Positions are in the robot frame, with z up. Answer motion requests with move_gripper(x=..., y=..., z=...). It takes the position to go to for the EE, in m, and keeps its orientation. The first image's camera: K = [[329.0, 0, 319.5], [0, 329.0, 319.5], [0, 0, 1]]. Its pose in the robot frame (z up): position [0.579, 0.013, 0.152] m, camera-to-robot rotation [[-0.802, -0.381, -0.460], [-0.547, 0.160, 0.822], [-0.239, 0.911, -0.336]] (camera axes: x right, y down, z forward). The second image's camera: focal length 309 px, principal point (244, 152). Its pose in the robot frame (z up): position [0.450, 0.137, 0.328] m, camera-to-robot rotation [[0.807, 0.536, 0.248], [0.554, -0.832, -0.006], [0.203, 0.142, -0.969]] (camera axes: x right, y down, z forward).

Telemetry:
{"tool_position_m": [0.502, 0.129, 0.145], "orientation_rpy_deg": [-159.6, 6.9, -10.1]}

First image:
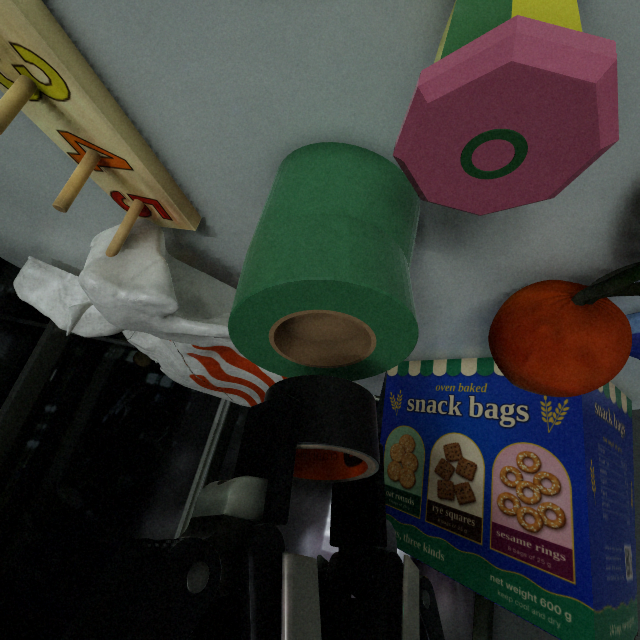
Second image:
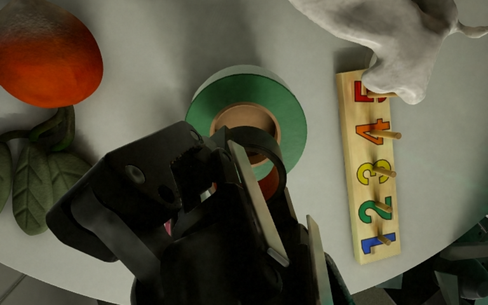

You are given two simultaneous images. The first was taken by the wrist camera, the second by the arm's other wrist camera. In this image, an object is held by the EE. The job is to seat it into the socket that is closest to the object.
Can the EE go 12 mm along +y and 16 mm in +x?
move_gripper(x=0.518, y=0.141, z=0.145)
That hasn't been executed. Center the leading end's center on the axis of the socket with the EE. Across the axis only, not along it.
move_gripper(x=0.500, y=0.131, z=0.146)
